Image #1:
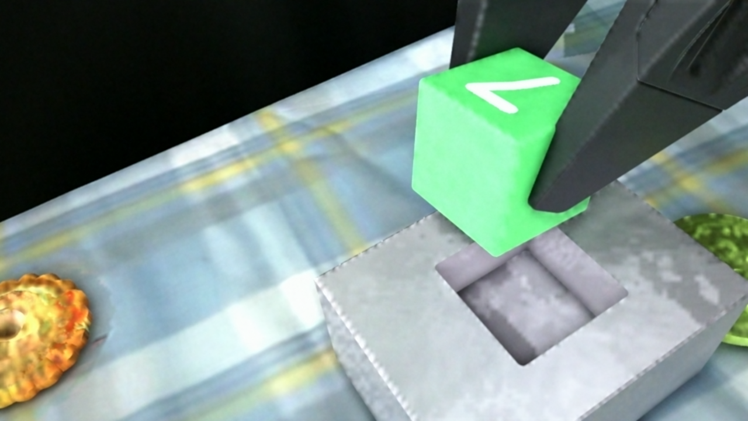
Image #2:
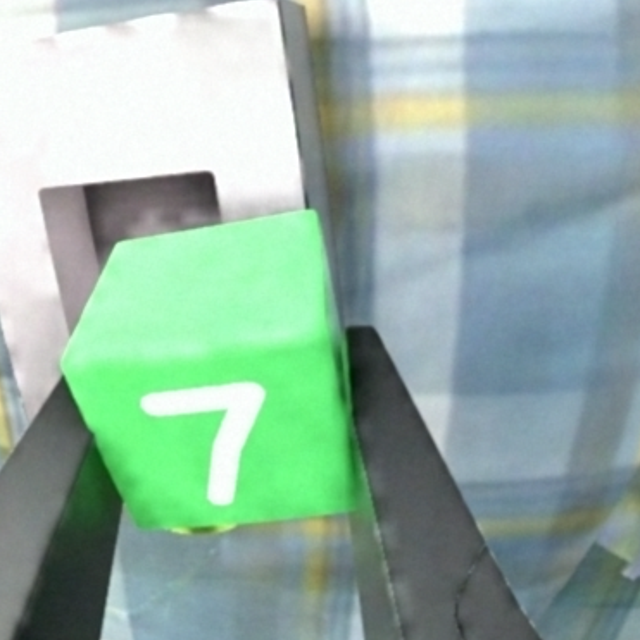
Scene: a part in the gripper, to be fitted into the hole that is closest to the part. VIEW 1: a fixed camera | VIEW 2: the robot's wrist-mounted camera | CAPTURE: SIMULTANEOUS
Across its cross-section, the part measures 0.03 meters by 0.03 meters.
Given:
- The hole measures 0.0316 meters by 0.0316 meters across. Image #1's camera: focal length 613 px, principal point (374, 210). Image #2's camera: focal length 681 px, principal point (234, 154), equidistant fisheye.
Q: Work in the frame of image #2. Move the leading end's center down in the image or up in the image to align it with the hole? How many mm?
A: up, 2.2 mm
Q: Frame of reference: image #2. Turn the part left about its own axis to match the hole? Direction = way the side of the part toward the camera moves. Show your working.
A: Across its leading end, its midline runs from (143, 323) to (334, 294)
Matched to the hole, that would run from (142, 319) to (334, 299)
So it's rolled about 3° left
Answer: no
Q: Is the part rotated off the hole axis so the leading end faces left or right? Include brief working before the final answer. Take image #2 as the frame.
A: Leading end at (236, 310)
30 mm back along its center line: (218, 448)
If it were straight, that would be at (185, 413)
The difference has a component of 30.8 px right
At about 8.59 px/mm, that's 30.8 / 8.59 = 3.6 mm
Its tail end leans asin(3.6 / 30) = 7° that way, so its leading end points left
Answer: left
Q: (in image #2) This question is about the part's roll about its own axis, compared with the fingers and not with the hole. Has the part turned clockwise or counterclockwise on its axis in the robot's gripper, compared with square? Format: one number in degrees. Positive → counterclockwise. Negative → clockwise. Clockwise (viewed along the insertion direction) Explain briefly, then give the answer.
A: Across its leading end, its midline runs from (143, 323) to (334, 294)
Square in the fingers, that would run from (139, 309) to (335, 310)
So it's rolled about 11° counterclockwise
Answer: 11
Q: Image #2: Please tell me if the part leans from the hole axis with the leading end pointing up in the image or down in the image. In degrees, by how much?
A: up, 9°
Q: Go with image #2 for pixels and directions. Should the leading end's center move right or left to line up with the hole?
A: left
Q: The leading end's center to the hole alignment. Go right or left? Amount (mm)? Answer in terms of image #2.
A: left, 18.5 mm
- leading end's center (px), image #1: (497, 199)
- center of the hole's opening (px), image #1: (528, 279)
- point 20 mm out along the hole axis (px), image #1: (539, 225)
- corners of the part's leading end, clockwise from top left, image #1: (409, 188), (498, 151), (587, 210), (495, 260)
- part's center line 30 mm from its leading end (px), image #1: (518, 87)
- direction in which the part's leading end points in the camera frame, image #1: [-0.02, 0.77, 0.64]
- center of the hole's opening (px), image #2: (137, 270)
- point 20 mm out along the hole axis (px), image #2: (92, 317)
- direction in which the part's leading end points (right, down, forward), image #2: [0.07, -0.34, 0.94]
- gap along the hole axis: 8.2 mm
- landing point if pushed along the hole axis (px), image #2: (246, 290)
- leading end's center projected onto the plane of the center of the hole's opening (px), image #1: (495, 221)
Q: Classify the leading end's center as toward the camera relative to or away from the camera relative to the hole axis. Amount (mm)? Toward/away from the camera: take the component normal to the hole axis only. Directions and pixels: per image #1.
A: away, 15.9 mm
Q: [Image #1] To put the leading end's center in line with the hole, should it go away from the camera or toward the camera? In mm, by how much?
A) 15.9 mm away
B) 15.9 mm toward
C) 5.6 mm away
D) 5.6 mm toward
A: B
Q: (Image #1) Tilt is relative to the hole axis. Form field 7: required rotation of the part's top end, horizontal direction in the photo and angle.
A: Left, 3°
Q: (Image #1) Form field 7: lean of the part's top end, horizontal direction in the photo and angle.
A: Right, 3°
